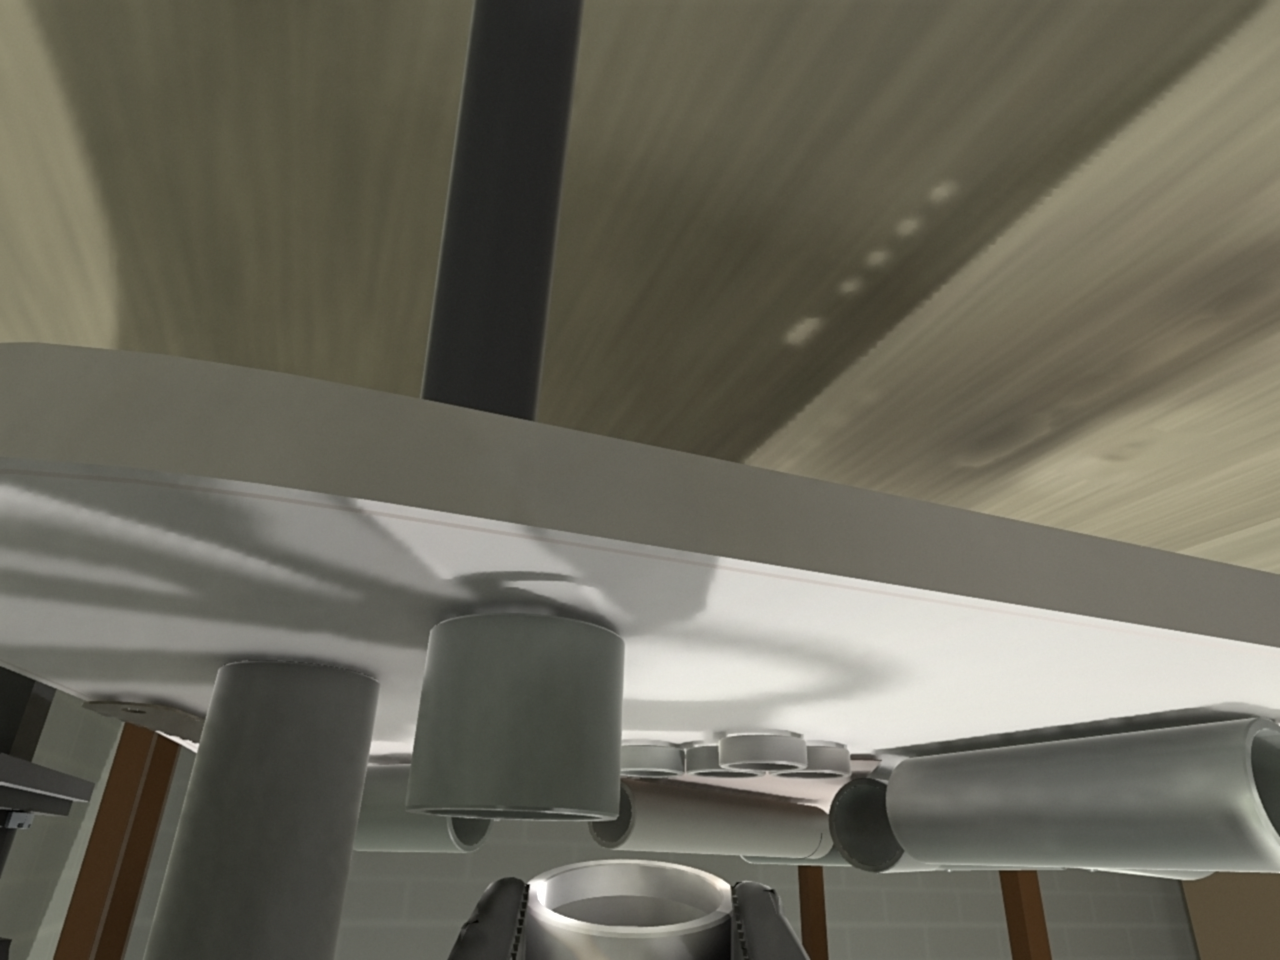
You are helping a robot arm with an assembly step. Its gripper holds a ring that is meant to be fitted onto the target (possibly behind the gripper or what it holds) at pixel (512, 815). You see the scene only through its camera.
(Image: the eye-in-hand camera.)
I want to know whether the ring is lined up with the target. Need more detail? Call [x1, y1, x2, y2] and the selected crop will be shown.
[260, 190, 1030, 960]
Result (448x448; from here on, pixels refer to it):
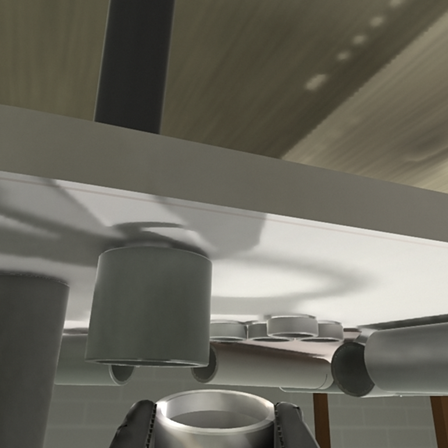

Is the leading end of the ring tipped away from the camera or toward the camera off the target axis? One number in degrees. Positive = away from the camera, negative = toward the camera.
-16

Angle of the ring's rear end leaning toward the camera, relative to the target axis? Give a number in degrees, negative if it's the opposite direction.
-16

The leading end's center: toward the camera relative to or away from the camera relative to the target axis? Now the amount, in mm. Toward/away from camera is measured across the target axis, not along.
Unclear from this view: somewhere between 2.0 mm toward and 9.0 mm away. A closer look or another angle would help.

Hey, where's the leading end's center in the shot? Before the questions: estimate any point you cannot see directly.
(215, 408)

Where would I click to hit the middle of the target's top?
(147, 363)

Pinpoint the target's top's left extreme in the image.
(84, 361)

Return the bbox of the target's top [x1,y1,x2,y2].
[83, 359, 208, 367]

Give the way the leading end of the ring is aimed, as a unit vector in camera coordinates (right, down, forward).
[0.03, -0.98, 0.18]

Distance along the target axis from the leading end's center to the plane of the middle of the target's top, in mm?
7.9 mm

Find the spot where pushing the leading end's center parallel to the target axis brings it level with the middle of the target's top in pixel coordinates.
(216, 366)

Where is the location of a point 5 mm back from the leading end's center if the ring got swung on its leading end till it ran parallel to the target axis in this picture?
(214, 436)
